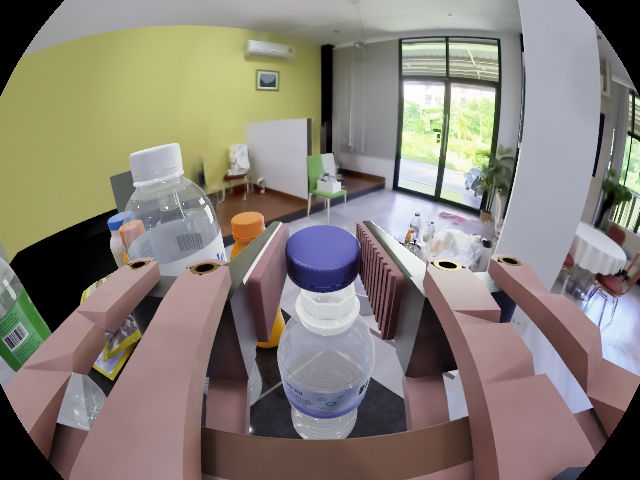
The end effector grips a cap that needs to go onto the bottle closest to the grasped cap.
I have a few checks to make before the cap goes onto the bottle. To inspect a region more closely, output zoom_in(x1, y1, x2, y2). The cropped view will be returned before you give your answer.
zoom_in(260, 220, 380, 340)
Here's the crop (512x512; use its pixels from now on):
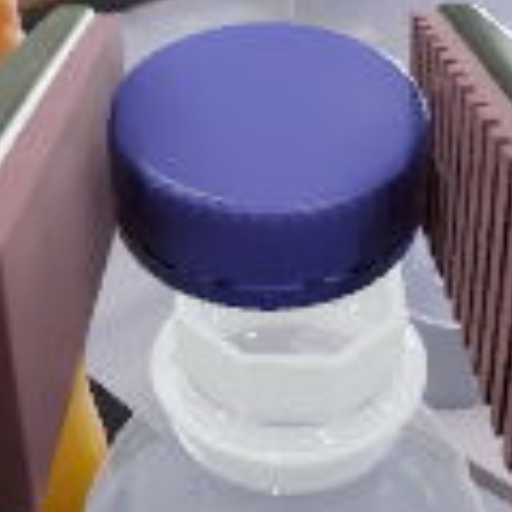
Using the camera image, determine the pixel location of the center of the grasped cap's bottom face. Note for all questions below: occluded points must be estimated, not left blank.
(268,196)
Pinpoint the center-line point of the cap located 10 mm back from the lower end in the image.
(268,117)
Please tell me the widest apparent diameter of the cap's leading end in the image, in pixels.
310 px
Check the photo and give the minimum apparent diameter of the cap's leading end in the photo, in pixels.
206 px
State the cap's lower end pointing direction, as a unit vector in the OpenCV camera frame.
[0.01, 0.81, 0.58]
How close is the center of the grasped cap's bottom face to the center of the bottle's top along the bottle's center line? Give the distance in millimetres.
12 mm
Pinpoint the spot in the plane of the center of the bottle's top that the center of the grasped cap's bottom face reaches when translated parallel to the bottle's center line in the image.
(267,286)
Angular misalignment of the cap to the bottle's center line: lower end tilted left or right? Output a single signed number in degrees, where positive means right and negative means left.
0
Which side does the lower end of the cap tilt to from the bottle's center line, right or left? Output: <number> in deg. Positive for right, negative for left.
0
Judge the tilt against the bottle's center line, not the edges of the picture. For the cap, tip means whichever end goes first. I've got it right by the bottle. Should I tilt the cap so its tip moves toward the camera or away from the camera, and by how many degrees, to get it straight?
Tip toward the camera, 7°
